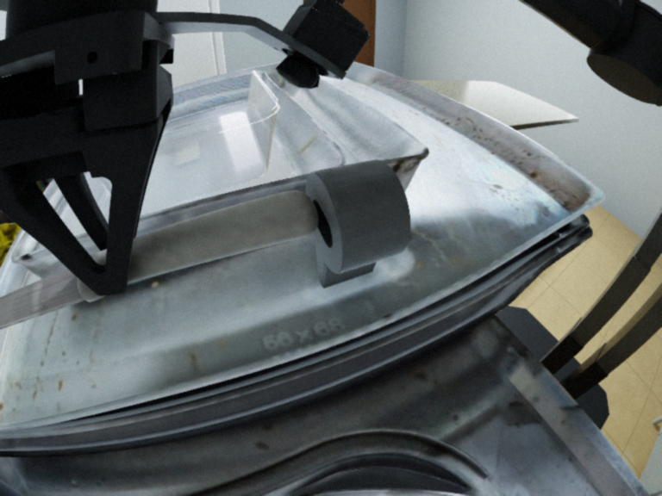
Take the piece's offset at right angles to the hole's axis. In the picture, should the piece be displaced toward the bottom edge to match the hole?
Yes
